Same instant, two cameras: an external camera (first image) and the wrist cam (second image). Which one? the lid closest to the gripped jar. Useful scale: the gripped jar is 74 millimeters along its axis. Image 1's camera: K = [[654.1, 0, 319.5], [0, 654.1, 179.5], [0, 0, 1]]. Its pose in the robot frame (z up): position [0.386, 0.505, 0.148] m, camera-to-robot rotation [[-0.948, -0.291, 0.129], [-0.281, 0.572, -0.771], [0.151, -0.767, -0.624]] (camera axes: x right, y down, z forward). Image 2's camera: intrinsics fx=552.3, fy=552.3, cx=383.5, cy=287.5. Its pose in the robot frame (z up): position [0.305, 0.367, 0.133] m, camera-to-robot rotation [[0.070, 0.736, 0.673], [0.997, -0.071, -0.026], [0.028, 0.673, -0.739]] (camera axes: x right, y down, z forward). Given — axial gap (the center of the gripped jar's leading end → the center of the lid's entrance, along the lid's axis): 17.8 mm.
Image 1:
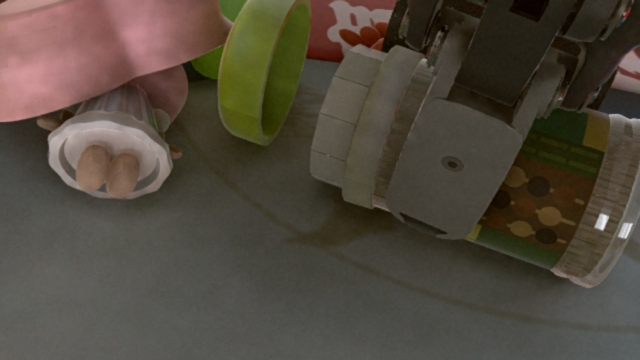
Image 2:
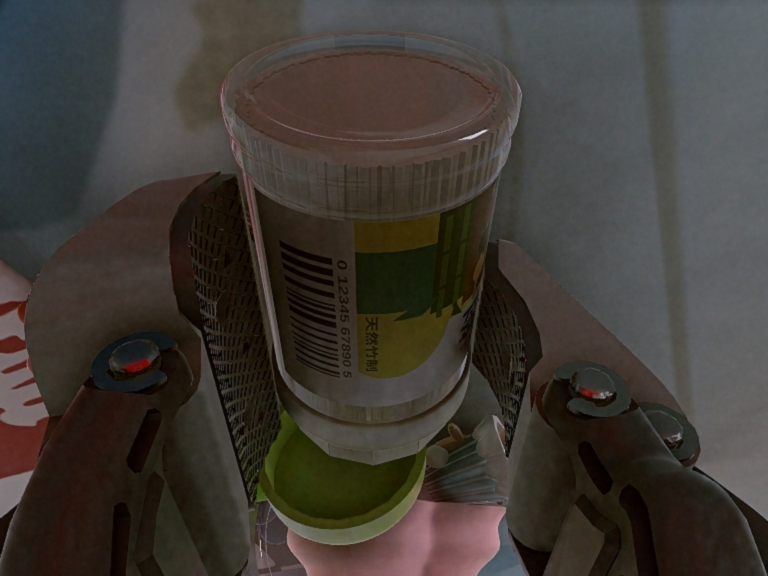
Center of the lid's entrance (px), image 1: (286, 71)
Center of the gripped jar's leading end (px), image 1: (336, 112)
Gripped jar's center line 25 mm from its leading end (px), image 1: (426, 142)
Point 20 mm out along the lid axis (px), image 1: (354, 91)
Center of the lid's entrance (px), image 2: (340, 444)
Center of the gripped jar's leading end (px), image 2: (371, 392)
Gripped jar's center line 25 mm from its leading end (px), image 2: (371, 317)
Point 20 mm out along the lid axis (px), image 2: (330, 396)
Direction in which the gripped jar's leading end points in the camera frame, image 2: [-0.01, 0.73, 0.68]
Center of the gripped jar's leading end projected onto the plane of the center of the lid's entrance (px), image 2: (377, 434)
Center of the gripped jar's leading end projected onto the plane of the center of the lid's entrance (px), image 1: (274, 94)
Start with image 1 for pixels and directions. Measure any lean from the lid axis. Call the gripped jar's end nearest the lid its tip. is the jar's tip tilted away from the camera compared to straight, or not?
yes
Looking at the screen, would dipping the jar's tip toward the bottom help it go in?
Yes
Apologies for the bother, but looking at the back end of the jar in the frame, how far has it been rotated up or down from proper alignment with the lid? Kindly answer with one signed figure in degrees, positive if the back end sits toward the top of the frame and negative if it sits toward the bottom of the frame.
-2°
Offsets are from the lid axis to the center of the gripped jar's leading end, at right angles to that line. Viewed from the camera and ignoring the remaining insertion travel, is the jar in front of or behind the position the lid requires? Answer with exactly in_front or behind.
in_front
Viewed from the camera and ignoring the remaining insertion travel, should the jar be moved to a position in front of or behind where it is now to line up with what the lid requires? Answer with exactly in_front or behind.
behind
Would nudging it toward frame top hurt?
No
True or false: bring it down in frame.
False
